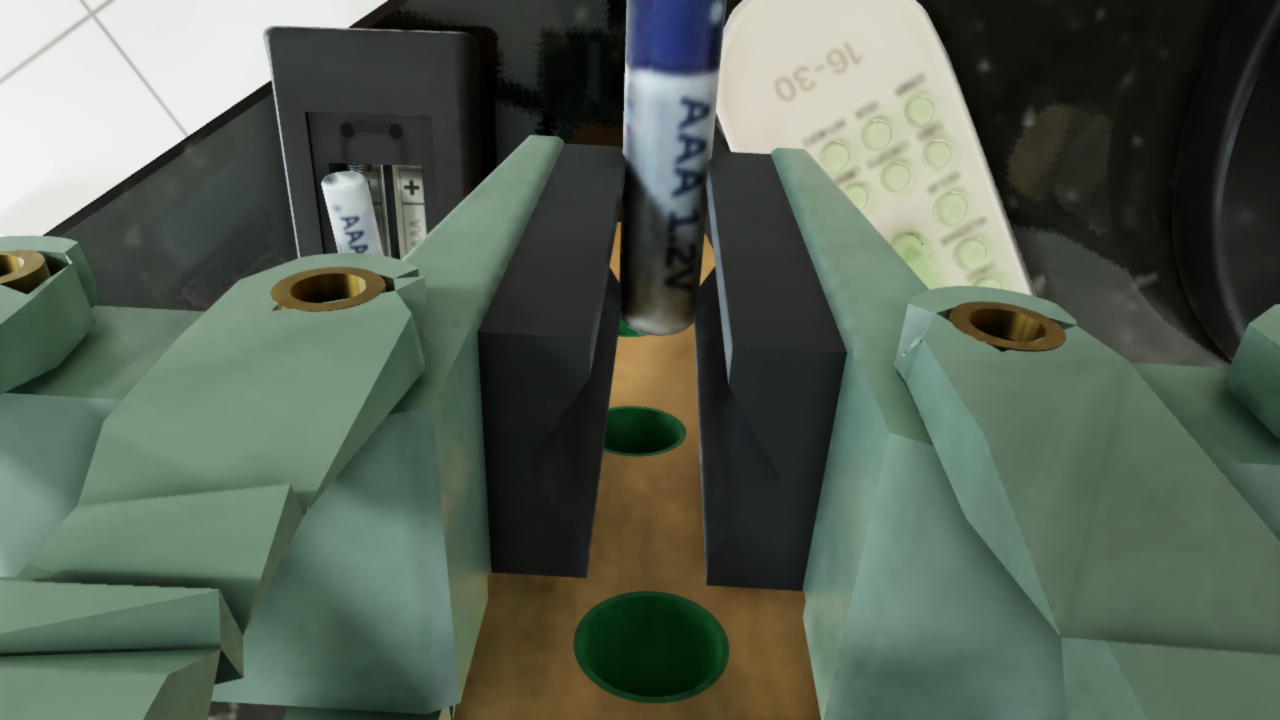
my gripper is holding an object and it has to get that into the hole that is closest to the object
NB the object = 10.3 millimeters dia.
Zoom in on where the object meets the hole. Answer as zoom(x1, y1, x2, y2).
zoom(340, 0, 950, 610)
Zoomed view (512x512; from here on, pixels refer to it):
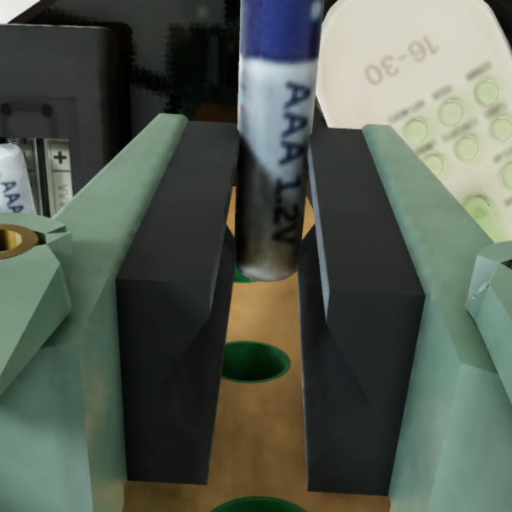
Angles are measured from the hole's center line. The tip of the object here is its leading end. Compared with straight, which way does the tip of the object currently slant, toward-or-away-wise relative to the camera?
Away from the camera
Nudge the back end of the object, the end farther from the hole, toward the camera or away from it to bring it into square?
Away from it
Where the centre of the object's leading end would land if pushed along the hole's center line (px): [261, 360]
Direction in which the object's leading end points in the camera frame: [-0.04, 0.81, 0.59]
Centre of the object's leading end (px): [266, 267]
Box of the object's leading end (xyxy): [233, 249, 299, 285]
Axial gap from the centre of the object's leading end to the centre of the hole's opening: 16.6 mm
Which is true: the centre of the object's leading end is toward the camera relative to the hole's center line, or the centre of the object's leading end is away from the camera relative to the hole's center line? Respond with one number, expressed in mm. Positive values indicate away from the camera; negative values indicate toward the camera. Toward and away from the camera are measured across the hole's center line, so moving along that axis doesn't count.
0.5
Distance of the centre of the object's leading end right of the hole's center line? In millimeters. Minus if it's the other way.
2.4
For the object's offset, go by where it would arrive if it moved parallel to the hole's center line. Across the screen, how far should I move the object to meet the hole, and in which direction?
2.4 mm to the left
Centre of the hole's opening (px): [246, 360]
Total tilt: 12°
